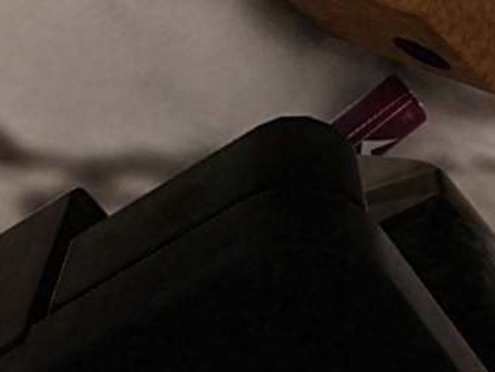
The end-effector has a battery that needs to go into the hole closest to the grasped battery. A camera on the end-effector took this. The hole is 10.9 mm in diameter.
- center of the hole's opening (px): (421, 53)
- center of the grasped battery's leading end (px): (411, 95)
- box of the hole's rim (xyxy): [392, 37, 451, 70]
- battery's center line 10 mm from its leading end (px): (366, 131)
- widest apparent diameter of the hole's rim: 65 px
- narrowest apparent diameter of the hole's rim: 14 px
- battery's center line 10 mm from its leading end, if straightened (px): (384, 146)
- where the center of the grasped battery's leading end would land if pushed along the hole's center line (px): (425, 68)
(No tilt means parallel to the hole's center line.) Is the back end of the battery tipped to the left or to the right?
left
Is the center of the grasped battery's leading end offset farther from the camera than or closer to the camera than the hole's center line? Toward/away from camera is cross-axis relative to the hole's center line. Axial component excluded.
farther
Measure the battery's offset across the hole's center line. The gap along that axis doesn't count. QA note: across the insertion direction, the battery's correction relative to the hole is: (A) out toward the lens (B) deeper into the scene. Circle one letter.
A
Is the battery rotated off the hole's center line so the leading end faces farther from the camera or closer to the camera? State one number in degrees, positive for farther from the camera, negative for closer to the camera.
-0.6
